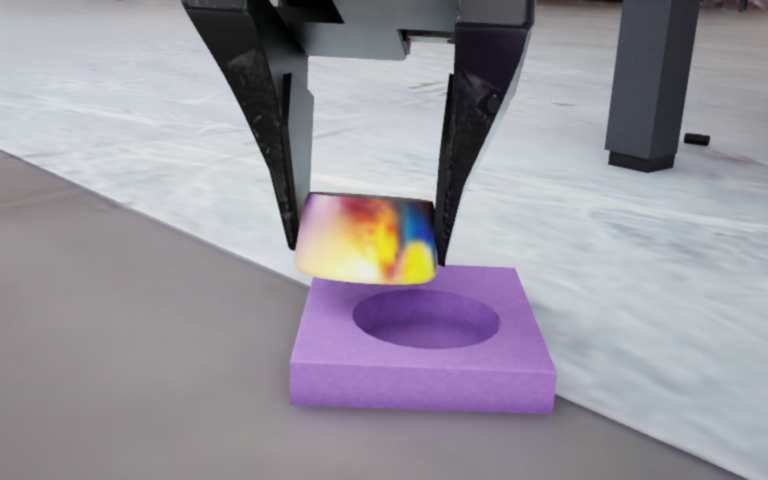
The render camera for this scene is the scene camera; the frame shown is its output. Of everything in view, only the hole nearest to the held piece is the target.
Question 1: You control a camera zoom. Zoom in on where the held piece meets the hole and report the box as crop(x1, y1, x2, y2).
crop(150, 30, 600, 480)
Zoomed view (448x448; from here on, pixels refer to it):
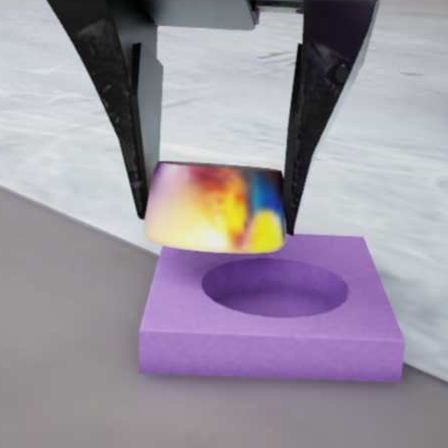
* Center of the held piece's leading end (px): (214, 242)
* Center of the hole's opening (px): (275, 285)
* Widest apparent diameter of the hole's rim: 149 px
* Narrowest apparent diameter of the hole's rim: 59 px
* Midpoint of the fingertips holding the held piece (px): (215, 224)
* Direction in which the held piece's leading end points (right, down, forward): [-0.07, 0.99, 0.09]
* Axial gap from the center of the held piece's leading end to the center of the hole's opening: 0.0158 m
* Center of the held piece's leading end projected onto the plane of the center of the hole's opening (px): (212, 280)
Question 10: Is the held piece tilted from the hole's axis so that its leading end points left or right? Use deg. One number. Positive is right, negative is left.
-1
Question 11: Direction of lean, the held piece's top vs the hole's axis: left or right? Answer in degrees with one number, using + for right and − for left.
1
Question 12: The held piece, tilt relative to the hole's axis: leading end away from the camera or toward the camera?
Toward
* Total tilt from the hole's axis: 13°
